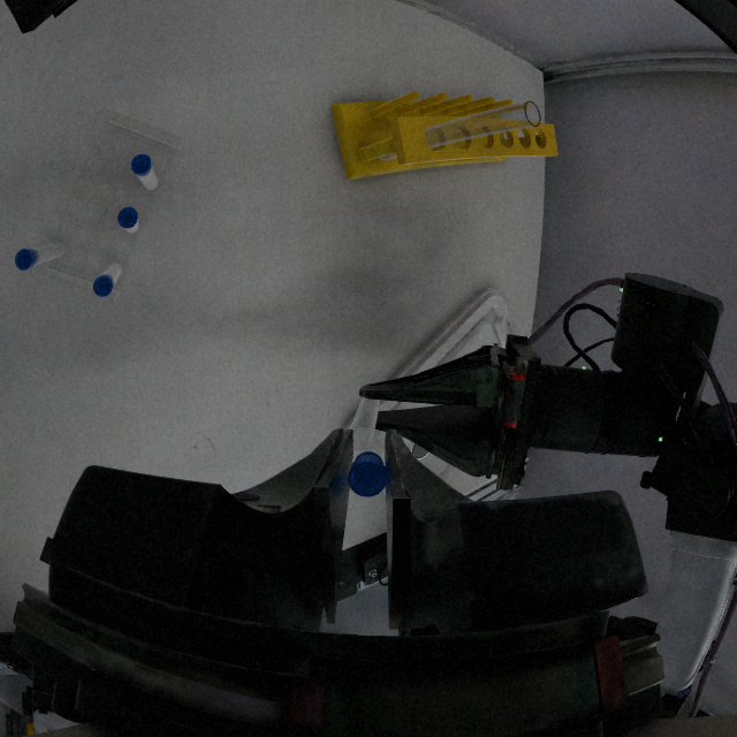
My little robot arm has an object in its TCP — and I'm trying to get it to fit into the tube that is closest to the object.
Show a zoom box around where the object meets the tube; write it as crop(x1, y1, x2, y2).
crop(320, 390, 440, 510)
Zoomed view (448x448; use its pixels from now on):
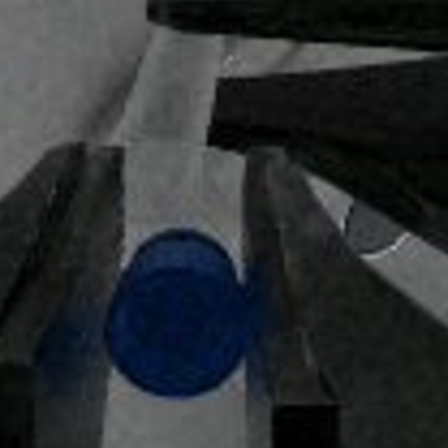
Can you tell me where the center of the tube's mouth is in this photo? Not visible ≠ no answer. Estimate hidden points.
[149, 181]
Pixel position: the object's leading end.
[182, 275]
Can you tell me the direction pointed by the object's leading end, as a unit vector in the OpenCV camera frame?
[0.04, -0.06, 1.00]
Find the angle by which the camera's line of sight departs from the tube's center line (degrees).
23
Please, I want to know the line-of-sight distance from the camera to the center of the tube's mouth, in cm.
17.0 cm
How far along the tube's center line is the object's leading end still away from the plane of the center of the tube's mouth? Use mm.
31.3 mm
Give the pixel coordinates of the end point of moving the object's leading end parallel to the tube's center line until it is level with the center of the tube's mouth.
[203, 162]
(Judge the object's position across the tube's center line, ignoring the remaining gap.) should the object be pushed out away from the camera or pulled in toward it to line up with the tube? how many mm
pushed out away from the camera, 4.2 mm
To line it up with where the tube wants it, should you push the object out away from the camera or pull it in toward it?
Push out
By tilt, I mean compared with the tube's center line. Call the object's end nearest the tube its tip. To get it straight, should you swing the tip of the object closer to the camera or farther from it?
closer
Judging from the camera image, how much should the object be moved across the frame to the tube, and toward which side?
5.9 mm toward the left
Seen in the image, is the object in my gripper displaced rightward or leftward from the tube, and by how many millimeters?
Rightward, 5.9 mm
